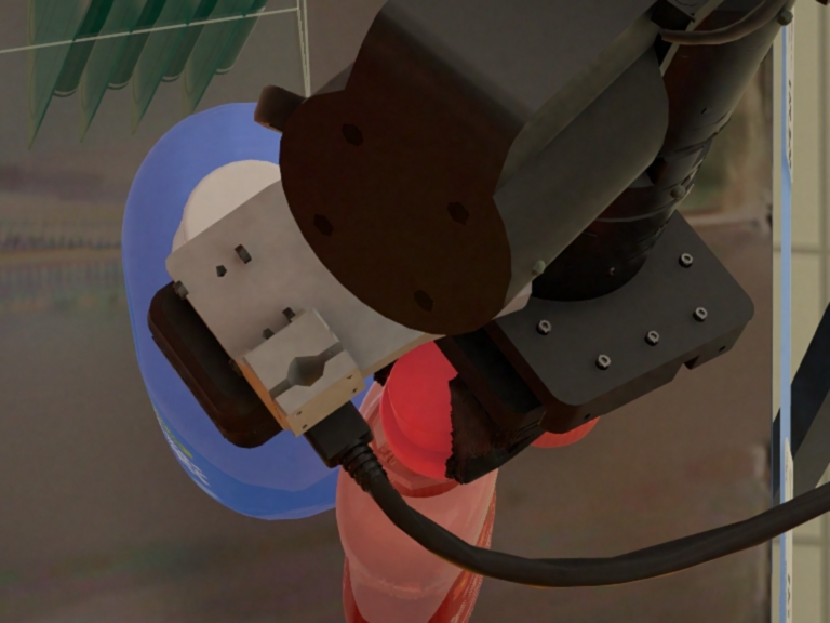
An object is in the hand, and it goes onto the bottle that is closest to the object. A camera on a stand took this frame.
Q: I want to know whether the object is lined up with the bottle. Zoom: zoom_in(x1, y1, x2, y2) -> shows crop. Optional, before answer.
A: zoom_in(330, 250, 600, 520)
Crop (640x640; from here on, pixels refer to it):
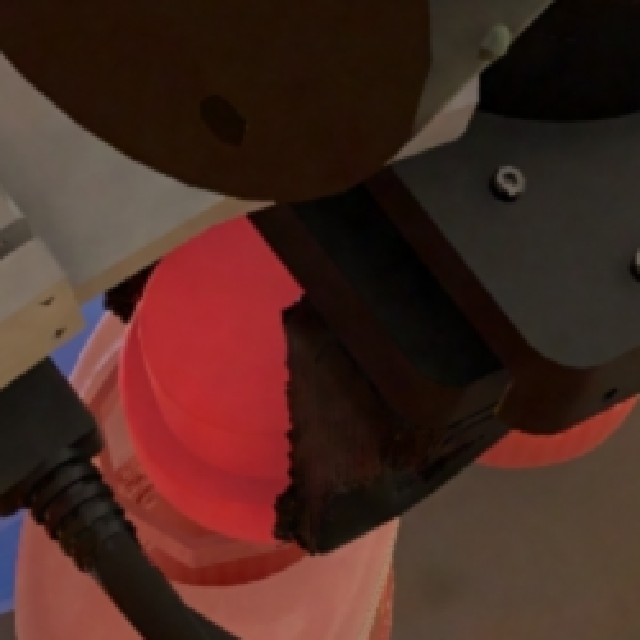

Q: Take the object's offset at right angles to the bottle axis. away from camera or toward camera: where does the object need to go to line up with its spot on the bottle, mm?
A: toward camera, 2.9 mm

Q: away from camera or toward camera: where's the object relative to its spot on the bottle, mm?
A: away from camera, 2.9 mm

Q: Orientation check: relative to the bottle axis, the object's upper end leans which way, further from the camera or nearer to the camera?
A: Further

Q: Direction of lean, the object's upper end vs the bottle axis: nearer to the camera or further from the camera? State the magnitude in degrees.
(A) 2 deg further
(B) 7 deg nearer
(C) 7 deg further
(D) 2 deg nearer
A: A
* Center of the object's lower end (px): (277, 397)
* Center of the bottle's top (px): (214, 428)
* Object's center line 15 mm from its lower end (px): (267, 353)
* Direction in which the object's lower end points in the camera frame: [0.09, 0.38, 0.92]
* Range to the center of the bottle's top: 67.6 cm
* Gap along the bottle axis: 3.7 mm
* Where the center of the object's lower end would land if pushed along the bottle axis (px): (277, 406)
